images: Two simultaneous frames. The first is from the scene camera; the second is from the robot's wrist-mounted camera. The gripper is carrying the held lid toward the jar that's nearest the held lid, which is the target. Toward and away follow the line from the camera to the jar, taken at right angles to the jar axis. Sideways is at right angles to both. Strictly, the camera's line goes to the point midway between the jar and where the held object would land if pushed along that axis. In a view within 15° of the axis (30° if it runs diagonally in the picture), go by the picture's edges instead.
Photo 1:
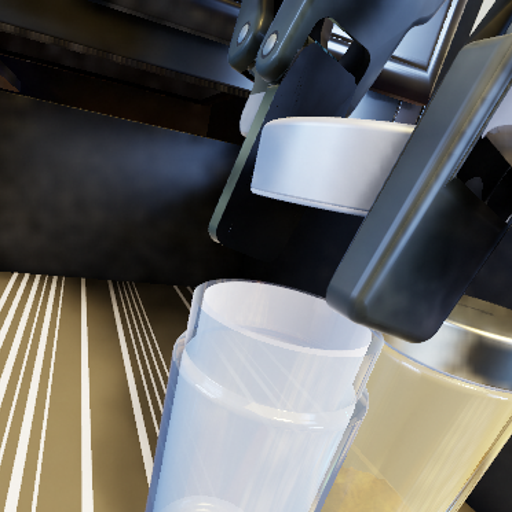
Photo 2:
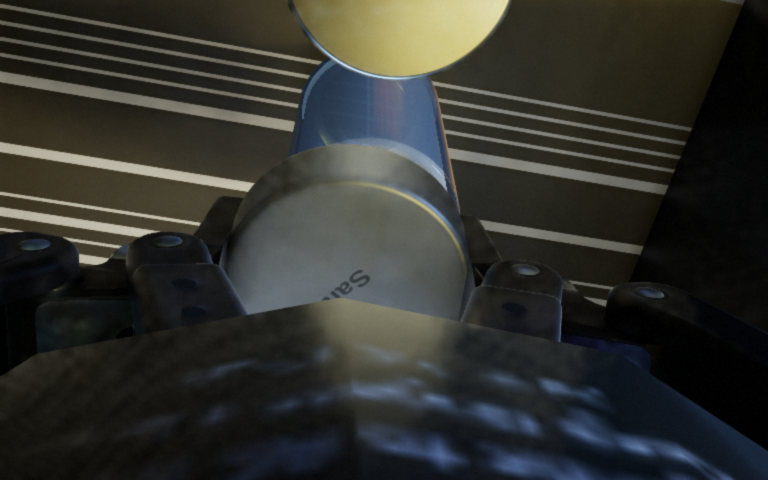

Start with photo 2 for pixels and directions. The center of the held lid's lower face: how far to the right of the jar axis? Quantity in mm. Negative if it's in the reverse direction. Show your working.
Leading end at (349, 248), jar at (368, 227)
Gap along the axis ≈ 32.8 mm
Pushed straight on, it lands at (352, 172)
Its miss has a component of 17.4 px to the left
Scale that way ≈ 4.36 px/mm
Offset = 17.4 / 4.36 = 4.0 mm
Answer: -4.0
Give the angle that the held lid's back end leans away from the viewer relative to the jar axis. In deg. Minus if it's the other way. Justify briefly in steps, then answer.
Leading end at (349, 248)
10 mm back along its center line: (347, 278)
If it were straight, that would be at (347, 277)
The difference has a component of 1.2 px away from the viewer
At about 4.64 px/mm, that's 1.2 / 4.64 = 0.3 mm
Its back end leans asin(0.3 / 10) = 2° that way, so its leading end points toward the viewer
Answer: 2
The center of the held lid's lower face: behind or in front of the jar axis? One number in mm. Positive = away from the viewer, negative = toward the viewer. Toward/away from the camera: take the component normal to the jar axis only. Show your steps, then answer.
Photo 2: leading end at (349, 248), jar at (368, 227)
Photo 1: leading end at (353, 208), jar at (270, 356)
Let g be the gap along the axis, d the offset away from photo 2's camera, and s the offset to the right in photo 2
s ≈ -4.0 mm
In photo 2 it looks 4.1 mm out along the axis: 0.5 g + 0.87 d + 0.02 s = 4.1
In photo 1 it looks 35.1 mm out along the axis: 0.9 g - 0.3 d - 0.31 s = 35.1
Solving: g = 32.9 mm, d = -14.1 mm
Answer: -14.1
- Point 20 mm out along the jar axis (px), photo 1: (297, 270)
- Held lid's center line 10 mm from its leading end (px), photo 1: (370, 157)
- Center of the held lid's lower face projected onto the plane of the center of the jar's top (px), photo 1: (306, 344)
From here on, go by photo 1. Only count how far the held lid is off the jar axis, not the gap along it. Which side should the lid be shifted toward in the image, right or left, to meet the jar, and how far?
Left, 6.8 mm
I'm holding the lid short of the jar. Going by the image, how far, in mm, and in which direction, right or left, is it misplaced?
6.8 mm, right
